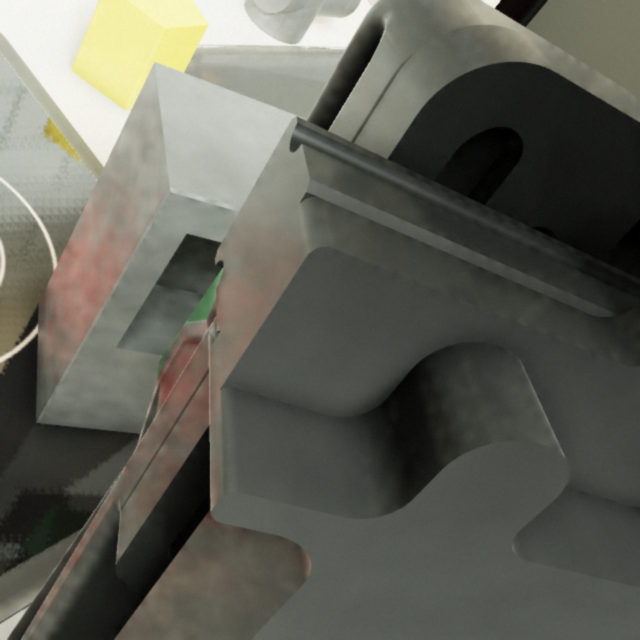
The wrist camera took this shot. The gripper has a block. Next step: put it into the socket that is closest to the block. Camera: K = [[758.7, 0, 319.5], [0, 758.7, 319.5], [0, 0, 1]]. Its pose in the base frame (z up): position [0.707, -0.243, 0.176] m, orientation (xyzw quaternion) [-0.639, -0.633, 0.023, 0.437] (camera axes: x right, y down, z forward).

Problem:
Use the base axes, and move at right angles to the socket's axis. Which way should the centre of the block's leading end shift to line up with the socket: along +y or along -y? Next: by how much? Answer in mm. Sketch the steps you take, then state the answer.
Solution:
Move right ≈ -7.6 mm, along [0.00, 0.85, 0.53]
Move farther from the camera ≈ -2.8 mm, along [0.00, 0.53, -0.85]
y: -7.6 × 0.85 + -2.8 × 0.53 = -7.9 mm
So: 7.9 mm -y
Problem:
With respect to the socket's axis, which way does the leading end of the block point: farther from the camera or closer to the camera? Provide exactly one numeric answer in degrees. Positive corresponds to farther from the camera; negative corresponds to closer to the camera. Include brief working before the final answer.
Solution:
If it were straight, the block would be seen about 54° from end-on
It's seen about 53° from end-on
Its back end leans 54 - 53 = 1° closer to the camera, so its leading end points farther from the camera
So: +1
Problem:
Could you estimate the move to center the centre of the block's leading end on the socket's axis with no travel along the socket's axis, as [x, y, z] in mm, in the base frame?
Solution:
[0.0, -7.9, -1.7]
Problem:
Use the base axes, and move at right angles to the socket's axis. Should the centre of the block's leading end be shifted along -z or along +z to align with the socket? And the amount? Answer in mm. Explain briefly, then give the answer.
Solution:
Move right ≈ -7.6 mm, along [0.00, 0.85, 0.53]
Move farther from the camera ≈ -2.8 mm, along [0.00, 0.53, -0.85]
z: -7.6 × 0.53 + -2.8 × -0.85 = -1.6 mm
So: 1.6 mm -z
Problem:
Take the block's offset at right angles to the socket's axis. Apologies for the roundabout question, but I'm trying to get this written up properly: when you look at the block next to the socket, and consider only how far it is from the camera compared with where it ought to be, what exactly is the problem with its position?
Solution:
It's too far from the camera
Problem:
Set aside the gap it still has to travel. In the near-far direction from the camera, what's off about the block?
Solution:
It's too far from the camera.
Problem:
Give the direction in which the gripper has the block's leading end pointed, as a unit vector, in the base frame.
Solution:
[-0.98, 0.18, 0.08]
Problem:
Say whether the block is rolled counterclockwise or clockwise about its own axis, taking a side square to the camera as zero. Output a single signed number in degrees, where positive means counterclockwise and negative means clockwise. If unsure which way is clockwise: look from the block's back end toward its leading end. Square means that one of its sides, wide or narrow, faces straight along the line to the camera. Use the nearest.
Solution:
-22
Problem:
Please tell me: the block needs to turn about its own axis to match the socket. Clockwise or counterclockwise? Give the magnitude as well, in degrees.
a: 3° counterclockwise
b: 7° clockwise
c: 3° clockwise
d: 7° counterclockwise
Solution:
c
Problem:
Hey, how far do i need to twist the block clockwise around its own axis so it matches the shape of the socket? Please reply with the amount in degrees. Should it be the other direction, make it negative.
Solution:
+3
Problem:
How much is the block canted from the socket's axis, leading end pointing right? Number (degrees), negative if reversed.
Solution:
+11
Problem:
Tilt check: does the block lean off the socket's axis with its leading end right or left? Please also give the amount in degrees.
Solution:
11° right
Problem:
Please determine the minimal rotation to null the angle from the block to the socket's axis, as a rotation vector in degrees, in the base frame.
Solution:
[0, -5, 10]
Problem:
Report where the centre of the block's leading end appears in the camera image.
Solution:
(245, 333)
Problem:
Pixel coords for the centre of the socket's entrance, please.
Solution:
(207, 307)
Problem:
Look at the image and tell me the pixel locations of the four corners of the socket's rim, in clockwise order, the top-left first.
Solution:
(186, 233), (304, 263), (223, 365), (115, 347)
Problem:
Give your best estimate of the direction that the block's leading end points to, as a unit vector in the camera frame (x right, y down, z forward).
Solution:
[0.00, -0.79, 0.61]
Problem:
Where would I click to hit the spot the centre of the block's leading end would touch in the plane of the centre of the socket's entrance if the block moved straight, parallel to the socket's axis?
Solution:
(241, 309)
